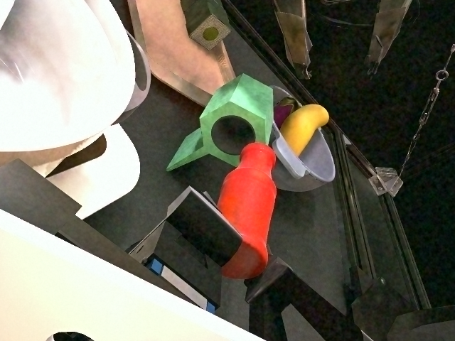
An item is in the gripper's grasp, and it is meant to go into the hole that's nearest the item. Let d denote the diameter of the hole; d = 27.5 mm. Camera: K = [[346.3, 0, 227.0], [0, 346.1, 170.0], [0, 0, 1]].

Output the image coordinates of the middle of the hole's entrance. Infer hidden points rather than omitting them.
[233, 135]
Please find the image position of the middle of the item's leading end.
[258, 155]
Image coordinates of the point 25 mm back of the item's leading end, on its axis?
[251, 183]
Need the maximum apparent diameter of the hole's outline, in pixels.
42
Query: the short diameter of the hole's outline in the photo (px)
36
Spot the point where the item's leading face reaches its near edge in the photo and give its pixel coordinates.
[263, 142]
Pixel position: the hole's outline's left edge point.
[213, 129]
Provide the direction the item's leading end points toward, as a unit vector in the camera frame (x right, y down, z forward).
[0.23, -0.63, 0.74]
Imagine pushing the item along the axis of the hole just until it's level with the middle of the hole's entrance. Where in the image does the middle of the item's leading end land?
[262, 140]
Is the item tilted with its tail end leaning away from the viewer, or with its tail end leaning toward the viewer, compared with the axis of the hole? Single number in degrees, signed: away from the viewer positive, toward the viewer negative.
5.7
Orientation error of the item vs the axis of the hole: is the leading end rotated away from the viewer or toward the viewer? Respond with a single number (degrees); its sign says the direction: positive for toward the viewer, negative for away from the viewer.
5.7
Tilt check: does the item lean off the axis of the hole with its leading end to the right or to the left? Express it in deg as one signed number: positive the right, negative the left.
0.7
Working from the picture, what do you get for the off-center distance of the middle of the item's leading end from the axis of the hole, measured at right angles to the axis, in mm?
19.3
